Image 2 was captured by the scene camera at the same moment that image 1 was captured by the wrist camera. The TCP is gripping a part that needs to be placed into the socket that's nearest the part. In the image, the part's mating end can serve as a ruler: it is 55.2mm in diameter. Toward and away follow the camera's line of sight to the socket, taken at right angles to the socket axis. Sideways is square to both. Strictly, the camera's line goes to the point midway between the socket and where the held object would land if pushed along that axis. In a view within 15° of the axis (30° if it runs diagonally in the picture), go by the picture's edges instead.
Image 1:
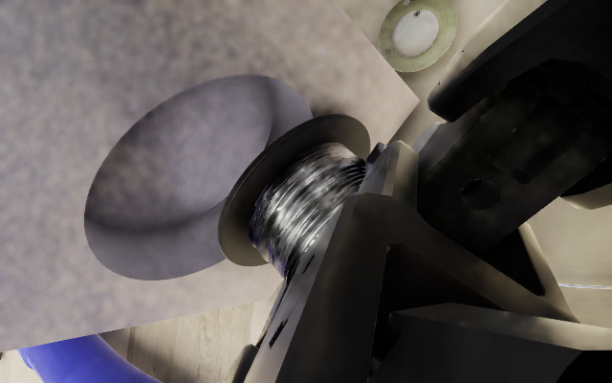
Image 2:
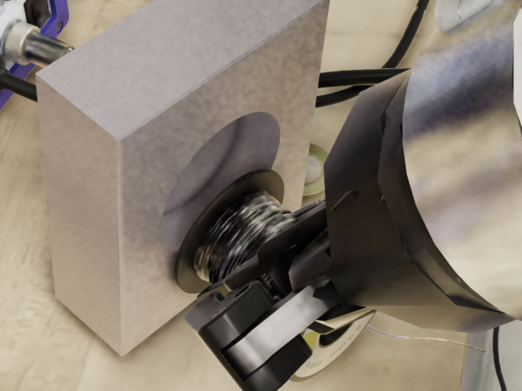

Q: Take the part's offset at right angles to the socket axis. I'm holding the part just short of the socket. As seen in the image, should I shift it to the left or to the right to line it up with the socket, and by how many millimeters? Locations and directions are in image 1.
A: To the left, 14 mm
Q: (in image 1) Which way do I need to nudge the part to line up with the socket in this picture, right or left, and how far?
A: Left, 14 mm
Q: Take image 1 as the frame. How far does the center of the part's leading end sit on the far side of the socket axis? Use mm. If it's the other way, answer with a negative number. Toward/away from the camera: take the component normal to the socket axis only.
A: 25
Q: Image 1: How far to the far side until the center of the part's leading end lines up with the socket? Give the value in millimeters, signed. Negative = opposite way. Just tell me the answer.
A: -25
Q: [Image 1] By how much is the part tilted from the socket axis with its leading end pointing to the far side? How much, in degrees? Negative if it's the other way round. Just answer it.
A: 0
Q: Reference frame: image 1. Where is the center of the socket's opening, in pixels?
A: (220, 190)
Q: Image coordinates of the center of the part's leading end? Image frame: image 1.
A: (299, 194)
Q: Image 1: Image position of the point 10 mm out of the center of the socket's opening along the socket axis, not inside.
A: (243, 217)
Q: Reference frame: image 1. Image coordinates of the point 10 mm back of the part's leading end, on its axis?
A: (320, 216)
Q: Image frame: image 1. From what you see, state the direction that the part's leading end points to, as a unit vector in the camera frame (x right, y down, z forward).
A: [-0.62, -0.61, 0.48]
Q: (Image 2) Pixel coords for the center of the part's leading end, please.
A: (228, 230)
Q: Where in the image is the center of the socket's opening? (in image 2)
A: (221, 182)
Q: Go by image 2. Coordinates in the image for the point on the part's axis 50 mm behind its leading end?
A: (329, 312)
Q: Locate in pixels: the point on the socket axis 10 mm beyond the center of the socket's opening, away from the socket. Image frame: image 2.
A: (242, 199)
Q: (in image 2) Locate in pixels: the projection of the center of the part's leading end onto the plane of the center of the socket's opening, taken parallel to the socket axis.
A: (226, 228)
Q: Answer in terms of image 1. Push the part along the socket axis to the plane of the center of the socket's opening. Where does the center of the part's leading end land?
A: (296, 192)
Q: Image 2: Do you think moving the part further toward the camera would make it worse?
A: No
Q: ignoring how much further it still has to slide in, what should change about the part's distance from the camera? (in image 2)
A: make it closer
